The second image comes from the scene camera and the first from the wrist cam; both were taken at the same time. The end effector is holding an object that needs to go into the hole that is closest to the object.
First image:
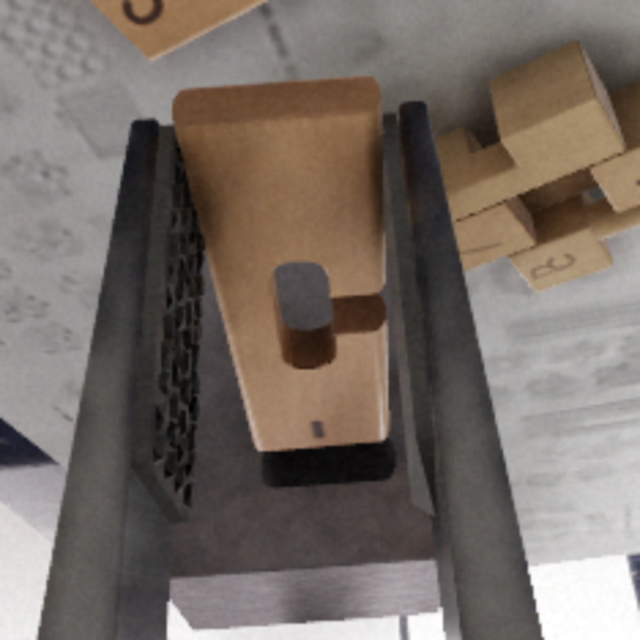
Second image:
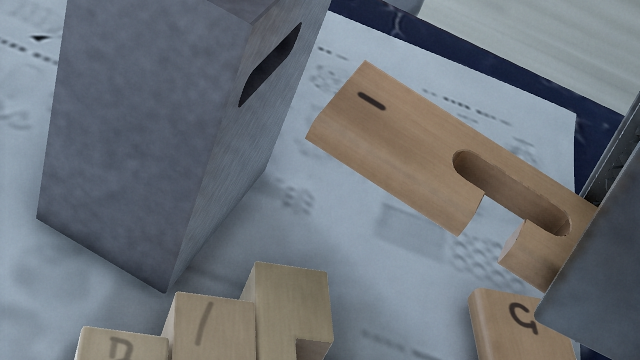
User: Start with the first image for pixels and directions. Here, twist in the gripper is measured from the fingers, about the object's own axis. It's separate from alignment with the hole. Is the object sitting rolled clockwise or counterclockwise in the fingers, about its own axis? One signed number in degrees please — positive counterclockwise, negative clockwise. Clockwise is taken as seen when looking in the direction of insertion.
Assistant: 1
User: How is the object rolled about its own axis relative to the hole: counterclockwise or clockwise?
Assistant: counterclockwise
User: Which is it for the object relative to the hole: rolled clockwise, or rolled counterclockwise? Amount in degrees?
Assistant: counterclockwise, 2°
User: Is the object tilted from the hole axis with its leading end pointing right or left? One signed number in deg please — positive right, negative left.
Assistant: -2
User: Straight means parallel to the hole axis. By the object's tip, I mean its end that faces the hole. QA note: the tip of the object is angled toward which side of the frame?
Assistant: Left
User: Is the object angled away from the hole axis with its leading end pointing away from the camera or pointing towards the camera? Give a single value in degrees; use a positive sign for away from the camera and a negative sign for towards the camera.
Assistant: -3
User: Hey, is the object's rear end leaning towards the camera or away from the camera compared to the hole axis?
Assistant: away
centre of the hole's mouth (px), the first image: (328, 461)
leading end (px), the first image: (321, 428)
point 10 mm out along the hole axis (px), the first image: (324, 442)
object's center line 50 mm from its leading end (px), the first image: (301, 281)
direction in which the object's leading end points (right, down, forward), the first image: [0.03, 0.70, 0.72]
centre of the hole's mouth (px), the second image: (271, 63)
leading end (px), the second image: (335, 97)
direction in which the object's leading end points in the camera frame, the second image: [-0.84, -0.54, 0.07]
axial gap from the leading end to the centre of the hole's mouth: 17.2 mm
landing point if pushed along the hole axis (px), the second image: (271, 62)
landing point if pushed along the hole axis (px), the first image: (328, 462)
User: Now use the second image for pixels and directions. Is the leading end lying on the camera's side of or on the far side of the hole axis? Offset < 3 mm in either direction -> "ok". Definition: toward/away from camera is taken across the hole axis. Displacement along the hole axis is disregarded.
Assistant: ok
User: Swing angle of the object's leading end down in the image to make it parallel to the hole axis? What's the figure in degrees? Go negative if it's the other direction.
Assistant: 4
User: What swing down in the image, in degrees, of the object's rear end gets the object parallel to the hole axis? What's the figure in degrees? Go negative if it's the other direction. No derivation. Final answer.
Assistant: -4
